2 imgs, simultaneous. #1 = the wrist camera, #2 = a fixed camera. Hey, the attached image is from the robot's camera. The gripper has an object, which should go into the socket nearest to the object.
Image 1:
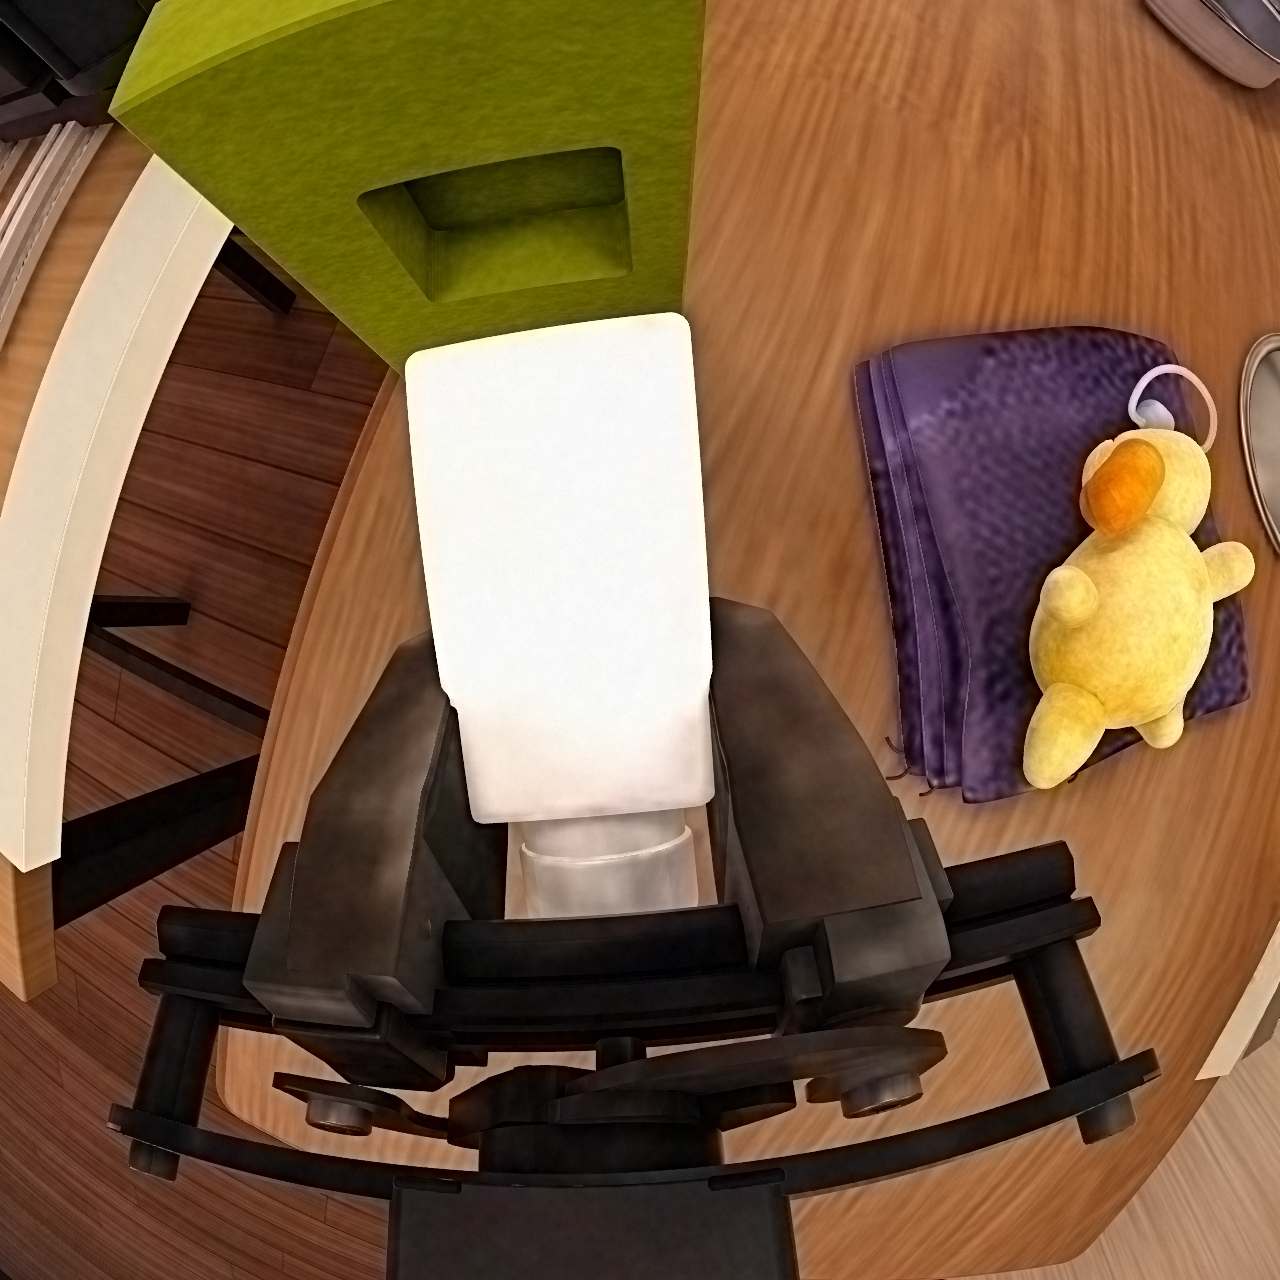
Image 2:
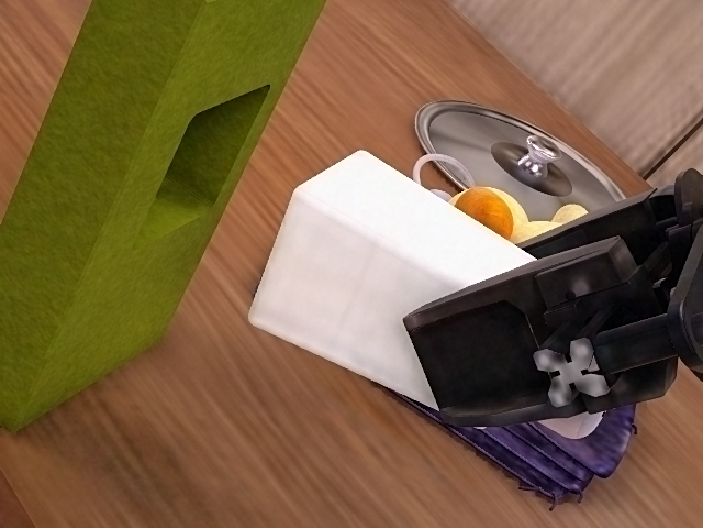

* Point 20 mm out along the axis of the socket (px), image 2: (277, 218)
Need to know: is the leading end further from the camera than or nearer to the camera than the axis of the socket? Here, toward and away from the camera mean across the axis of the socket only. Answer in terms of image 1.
Further
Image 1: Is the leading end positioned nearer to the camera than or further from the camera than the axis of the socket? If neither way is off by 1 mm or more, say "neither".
Further
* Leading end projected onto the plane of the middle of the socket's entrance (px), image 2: (211, 169)
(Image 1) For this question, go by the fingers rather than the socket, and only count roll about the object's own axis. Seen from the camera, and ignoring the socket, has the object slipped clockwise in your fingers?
No
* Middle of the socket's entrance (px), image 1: (509, 234)
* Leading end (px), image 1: (561, 385)
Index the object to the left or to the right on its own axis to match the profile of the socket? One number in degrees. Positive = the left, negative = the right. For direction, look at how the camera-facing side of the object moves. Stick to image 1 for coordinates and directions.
0
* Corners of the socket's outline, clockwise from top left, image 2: (192, 115), (273, 82), (211, 210), (129, 253)
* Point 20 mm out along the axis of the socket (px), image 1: (514, 353)
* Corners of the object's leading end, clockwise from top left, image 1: (400, 349), (687, 304), (682, 418), (476, 445)
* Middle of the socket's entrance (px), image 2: (202, 166)
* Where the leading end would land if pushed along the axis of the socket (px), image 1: (552, 237)
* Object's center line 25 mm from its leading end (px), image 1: (576, 560)
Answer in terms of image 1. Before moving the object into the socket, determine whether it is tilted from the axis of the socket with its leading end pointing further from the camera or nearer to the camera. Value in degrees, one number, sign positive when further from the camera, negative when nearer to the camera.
6
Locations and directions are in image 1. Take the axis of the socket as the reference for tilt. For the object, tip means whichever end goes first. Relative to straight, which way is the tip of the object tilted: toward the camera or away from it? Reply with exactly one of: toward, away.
away
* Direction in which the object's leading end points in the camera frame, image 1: [-0.10, -0.99, 0.08]
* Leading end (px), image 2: (302, 232)
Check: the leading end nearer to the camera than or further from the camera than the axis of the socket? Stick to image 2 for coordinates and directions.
Further
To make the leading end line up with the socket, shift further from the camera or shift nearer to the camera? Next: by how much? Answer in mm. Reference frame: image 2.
Nearer, 6.4 mm
